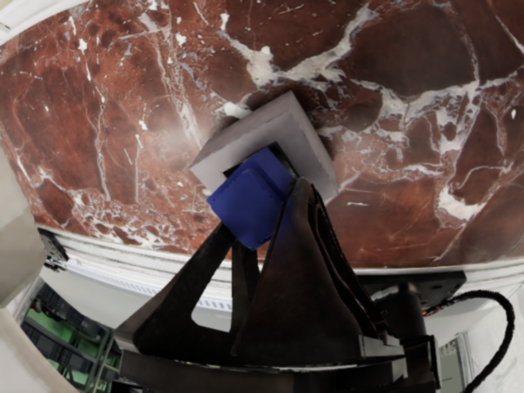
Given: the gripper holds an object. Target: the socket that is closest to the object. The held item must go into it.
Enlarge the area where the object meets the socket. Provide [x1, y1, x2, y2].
[200, 130, 370, 300]
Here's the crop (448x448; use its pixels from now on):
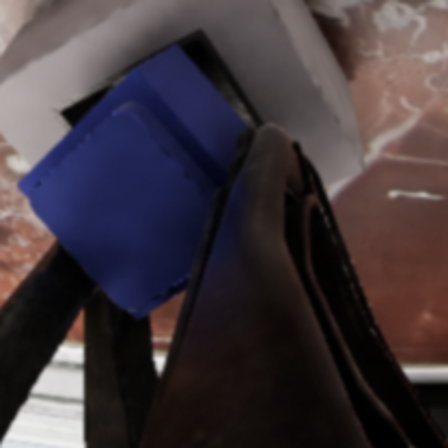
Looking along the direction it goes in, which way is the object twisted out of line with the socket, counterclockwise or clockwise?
It's twisted 15° counterclockwise out of line.
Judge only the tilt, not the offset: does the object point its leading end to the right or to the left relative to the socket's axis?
right
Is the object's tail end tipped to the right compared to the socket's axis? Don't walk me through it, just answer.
no
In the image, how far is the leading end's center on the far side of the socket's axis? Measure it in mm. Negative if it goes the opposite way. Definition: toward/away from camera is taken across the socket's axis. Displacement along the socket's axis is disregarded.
-3
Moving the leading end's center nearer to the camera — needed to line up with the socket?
no
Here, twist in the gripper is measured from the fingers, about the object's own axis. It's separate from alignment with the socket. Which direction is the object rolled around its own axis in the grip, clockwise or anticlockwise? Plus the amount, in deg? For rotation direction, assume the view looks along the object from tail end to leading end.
anticlockwise, 13 degrees
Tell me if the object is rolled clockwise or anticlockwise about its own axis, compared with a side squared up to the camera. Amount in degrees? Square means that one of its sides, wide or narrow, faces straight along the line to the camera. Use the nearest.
clockwise, 8 degrees
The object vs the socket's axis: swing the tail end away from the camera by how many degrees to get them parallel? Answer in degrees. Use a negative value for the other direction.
14
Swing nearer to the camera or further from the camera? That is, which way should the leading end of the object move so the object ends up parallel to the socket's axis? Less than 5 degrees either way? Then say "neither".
nearer
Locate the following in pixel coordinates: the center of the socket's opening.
[171, 139]
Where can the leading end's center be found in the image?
[174, 163]
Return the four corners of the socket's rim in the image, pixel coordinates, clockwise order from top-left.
[59, 112], [198, 38], [283, 167], [150, 220]
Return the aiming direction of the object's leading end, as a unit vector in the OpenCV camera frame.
[0.34, -0.37, 0.86]
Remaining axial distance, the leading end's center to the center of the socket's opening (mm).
11 mm
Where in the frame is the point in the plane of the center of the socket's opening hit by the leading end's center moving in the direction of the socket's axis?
[180, 130]
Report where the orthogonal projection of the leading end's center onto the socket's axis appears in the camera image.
[165, 172]
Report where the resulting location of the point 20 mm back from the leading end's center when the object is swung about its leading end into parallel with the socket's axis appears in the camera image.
[160, 240]
